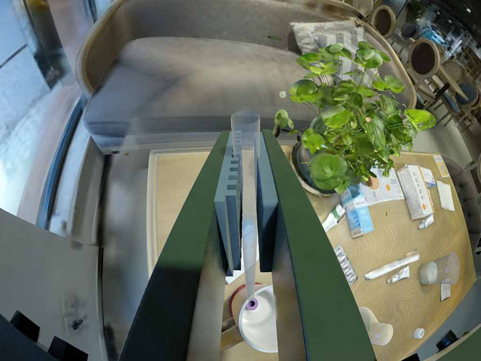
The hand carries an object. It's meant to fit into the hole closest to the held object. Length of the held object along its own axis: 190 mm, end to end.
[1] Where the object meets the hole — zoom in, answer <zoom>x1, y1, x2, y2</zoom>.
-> <zoom>220, 250, 320, 350</zoom>
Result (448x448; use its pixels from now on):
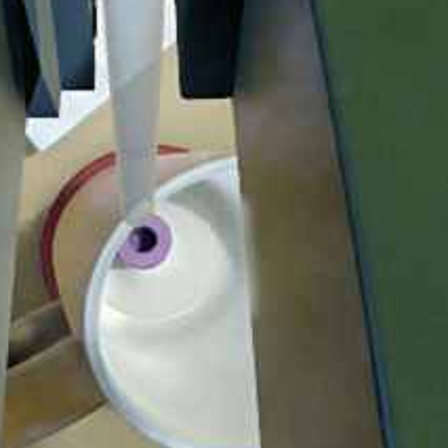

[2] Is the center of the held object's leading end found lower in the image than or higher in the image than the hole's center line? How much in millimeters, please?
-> 0.2 mm higher

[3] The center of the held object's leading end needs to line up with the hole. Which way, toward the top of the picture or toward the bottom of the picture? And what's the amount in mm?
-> 0.2 mm down

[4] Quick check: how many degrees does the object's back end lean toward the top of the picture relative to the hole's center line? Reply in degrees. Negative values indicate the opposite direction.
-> +7

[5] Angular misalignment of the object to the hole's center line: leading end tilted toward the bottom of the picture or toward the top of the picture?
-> down

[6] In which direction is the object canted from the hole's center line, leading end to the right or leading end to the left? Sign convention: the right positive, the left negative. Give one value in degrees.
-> -1

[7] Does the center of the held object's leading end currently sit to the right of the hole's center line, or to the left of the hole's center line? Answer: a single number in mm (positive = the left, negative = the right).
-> -0.2
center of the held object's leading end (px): x=137, y=212
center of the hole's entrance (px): x=142, y=239
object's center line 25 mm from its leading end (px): x=137, y=187
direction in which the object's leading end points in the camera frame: [0.05, 0.69, 0.72]
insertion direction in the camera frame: [0.06, 0.60, 0.80]
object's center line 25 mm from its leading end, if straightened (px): x=135, y=202
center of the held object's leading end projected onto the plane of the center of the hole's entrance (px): x=143, y=238
